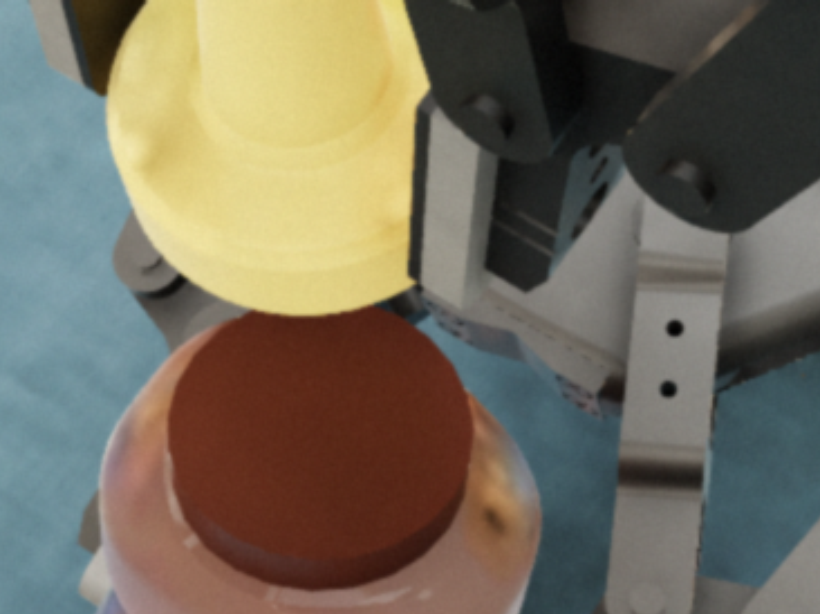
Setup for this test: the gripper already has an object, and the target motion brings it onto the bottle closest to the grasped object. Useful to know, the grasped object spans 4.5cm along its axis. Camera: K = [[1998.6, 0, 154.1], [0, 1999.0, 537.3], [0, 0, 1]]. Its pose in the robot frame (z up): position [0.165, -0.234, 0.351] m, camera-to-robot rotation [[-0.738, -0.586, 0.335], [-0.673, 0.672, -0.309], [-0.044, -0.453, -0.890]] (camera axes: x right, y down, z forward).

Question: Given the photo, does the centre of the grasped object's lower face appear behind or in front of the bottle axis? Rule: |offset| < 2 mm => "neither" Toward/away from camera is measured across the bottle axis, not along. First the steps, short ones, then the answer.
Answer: Leading end at (311, 146), bottle at (320, 423)
Gap along the axis ≈ 28.6 mm
Pushed straight on, it lands at (305, 290)
Its miss has a component of 131.7 px away from the viewer
Scale that way ≈ 6.98 px/mm
Offset = 131.7 / 6.98 = 18.9 mm
Answer: behind

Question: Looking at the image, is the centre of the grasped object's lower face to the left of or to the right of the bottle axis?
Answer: left

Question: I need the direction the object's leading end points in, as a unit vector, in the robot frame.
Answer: [0.04, -0.17, -0.98]

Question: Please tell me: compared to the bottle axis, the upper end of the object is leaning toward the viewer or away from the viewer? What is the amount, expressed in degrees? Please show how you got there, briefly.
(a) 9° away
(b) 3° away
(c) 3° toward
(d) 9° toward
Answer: If it were straight, the object would be seen about 38° from end-on
It's seen about 29° from end-on
Its upper end leans 38 - 29 = 9° toward the viewer, so its leading end points away from the viewer
Answer: d

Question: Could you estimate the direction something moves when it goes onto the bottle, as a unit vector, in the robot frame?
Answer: [0.00, 0.00, -1.00]

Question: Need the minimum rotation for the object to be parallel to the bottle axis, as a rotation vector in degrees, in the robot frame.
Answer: [10, 2, 0]

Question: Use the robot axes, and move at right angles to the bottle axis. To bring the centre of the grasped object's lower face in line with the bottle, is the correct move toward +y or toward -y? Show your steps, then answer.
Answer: Move to the right ≈ 2.6 mm, along [-0.79, -0.61, 0.00]
Move away from the viewer ≈ -18.9 mm, along [0.61, -0.79, 0.00]
y: 2.6 × -0.61 + -18.9 × -0.79 = 13.3 mm
Answer: +y

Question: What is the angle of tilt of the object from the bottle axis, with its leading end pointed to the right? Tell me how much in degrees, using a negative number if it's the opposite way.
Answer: 4

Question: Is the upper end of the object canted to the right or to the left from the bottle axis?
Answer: left

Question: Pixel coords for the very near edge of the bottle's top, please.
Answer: (313, 560)

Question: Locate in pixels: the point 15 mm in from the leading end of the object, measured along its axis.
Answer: (302, 75)

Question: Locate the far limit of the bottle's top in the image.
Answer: (326, 294)

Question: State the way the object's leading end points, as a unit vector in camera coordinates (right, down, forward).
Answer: [0.13, 0.31, 0.94]

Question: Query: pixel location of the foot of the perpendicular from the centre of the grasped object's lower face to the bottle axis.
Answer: (328, 288)
